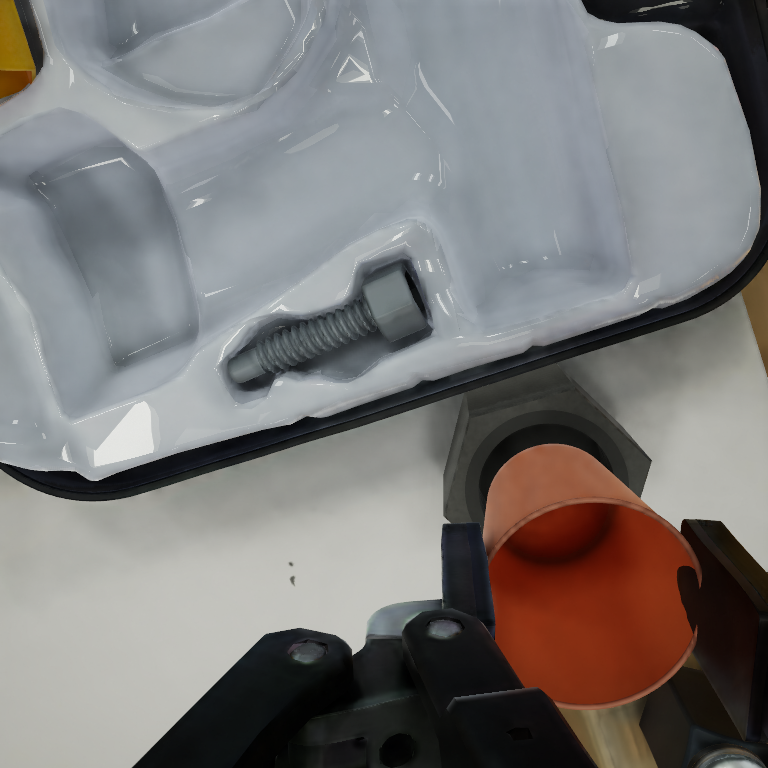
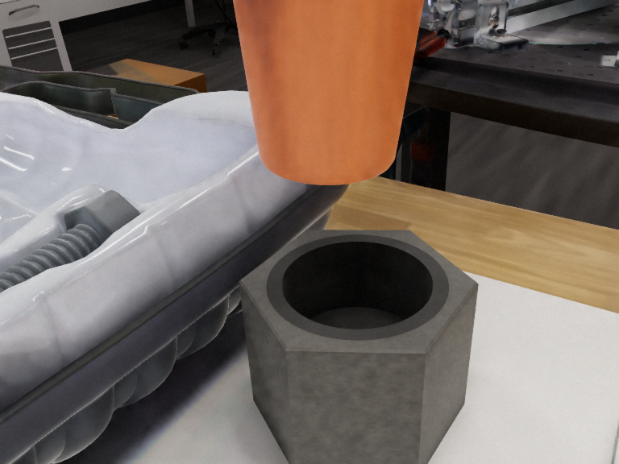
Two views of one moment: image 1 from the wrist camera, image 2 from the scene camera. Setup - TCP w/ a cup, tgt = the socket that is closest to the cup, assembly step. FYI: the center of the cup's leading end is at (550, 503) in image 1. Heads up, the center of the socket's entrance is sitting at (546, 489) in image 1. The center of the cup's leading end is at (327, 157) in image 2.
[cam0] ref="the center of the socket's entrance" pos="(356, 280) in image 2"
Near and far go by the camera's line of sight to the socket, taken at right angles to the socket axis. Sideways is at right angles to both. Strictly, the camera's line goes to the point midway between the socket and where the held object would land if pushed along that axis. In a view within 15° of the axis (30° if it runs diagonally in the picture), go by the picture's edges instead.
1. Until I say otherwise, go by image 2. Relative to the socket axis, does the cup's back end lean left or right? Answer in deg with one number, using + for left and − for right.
-2
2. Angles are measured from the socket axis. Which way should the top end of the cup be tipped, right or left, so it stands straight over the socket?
It should be tipped left.
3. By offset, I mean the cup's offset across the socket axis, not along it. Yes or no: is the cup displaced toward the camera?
No
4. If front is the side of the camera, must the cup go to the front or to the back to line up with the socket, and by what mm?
To the front, 3 mm.
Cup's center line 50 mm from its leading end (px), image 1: (590, 602)
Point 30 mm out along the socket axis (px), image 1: (561, 527)
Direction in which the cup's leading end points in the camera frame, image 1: [0.04, -0.22, 0.97]
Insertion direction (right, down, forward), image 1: [0.07, -0.18, 0.98]
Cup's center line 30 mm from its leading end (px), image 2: (328, 15)
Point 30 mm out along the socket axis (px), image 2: (356, 166)
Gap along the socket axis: 31 mm
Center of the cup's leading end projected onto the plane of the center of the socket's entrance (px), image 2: (330, 274)
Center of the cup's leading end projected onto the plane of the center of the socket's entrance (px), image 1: (536, 466)
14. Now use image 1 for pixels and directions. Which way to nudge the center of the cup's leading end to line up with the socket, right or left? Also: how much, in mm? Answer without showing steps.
0 mm
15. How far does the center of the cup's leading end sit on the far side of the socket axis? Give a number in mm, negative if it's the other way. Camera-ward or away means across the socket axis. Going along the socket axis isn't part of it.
-7
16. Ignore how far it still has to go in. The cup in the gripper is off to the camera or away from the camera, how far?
To the camera, 7 mm.
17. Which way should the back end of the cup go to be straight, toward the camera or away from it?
Toward the camera, by 2°.
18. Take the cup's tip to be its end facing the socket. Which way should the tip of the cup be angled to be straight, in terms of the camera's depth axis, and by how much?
Away from the camera, 2°
